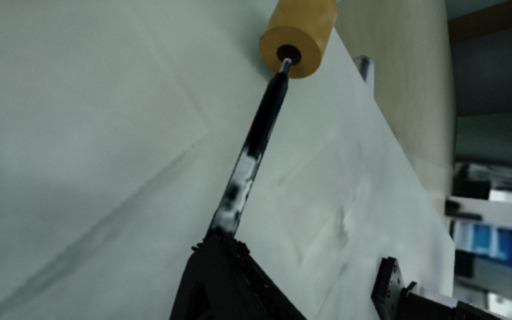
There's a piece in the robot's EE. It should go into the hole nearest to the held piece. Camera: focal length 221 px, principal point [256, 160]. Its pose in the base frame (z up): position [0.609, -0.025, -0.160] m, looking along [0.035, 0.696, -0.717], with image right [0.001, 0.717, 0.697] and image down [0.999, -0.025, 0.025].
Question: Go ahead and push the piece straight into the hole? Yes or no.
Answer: Yes. It's lined up and straight, so guide it straight in.
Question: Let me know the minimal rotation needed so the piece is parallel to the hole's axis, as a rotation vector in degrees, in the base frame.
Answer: [1, 1, 0]
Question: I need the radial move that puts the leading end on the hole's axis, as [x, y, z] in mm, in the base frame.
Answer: [0.3, 0.5, -1.7]
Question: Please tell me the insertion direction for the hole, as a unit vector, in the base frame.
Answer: [-0.87, 0.49, 0.00]
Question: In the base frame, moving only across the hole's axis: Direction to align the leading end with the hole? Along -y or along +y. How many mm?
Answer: 0.5 mm +y
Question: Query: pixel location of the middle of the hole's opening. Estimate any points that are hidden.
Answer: [288, 55]
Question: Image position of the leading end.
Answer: [287, 61]
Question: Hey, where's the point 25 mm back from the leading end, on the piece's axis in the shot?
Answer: [273, 98]
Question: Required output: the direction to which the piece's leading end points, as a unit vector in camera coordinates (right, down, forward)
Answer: [0.33, -0.89, 0.32]
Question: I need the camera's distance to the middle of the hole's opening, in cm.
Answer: 13.6 cm
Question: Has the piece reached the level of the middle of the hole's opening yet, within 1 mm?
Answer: No
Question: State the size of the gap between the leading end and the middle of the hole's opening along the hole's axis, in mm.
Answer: 5.7
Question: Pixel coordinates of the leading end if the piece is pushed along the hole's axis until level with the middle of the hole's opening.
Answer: [290, 53]
